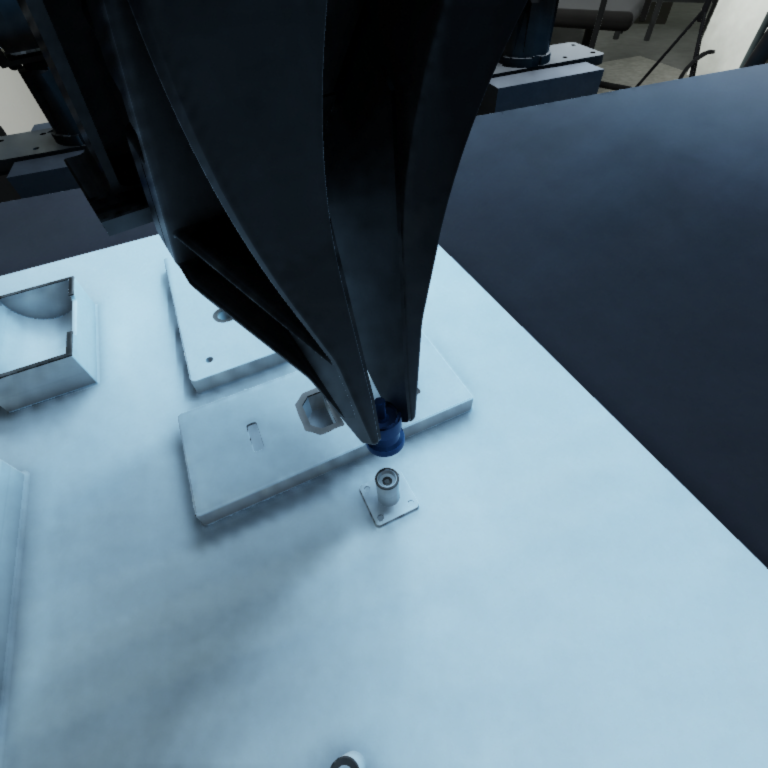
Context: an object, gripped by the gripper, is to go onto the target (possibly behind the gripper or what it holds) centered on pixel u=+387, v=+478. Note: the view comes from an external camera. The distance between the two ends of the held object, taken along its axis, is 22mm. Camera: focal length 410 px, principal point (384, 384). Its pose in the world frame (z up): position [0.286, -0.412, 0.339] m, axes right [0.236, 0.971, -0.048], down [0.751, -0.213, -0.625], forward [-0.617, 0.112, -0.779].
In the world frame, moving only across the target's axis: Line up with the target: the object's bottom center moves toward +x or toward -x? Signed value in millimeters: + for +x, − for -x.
10
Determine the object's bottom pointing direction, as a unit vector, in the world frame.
[0.09, 0.02, -1.00]
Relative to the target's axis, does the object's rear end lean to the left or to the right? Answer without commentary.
Left
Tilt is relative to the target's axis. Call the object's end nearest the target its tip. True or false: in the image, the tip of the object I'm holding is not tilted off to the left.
True
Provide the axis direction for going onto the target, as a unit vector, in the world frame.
[0.00, 0.00, -1.00]
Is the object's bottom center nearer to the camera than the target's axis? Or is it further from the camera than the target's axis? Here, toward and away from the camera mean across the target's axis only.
Further
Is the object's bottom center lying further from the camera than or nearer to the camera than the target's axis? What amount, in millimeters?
Further, 10 mm
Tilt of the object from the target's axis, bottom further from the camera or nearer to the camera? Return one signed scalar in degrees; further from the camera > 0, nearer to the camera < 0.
-5
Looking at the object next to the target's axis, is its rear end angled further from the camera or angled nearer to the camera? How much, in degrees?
Further, 5°
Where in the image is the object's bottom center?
(385, 441)
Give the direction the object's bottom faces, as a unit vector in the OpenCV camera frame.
[0.09, 0.69, 0.72]
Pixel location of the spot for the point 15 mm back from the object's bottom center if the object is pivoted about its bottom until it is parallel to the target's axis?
(383, 417)
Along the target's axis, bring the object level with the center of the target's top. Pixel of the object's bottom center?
(386, 452)
